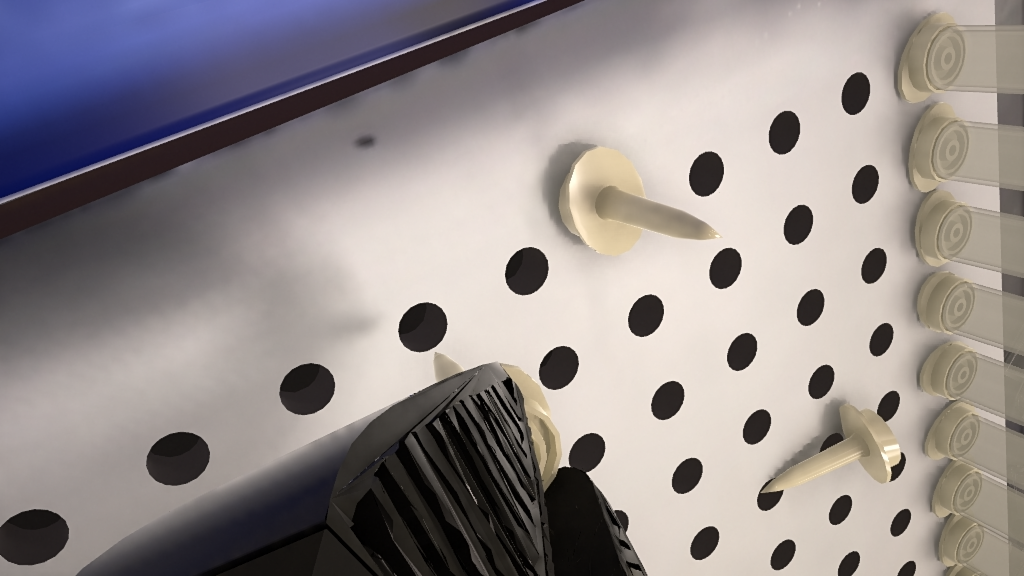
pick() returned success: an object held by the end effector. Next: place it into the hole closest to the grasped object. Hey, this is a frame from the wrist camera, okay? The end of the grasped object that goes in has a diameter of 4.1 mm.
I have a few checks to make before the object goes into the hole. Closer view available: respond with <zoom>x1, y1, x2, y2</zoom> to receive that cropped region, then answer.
<zoom>290, 220, 480, 410</zoom>
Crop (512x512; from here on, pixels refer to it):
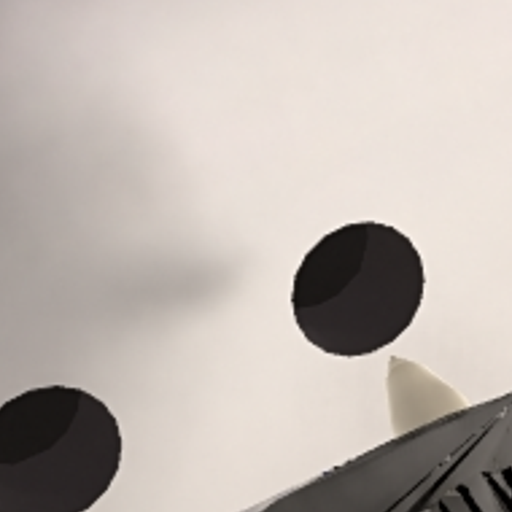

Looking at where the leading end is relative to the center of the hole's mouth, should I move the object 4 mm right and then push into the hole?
No. Tilt the object's back end 9° right, pivoting on its leading end. Then make that move, and push it straight in.

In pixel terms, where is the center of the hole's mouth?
(359, 289)

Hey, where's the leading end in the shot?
(390, 355)

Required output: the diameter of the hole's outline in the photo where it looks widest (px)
144

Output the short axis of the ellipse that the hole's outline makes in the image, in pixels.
123

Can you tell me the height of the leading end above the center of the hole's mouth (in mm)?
15

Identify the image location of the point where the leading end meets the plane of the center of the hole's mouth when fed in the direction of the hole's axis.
(311, 286)
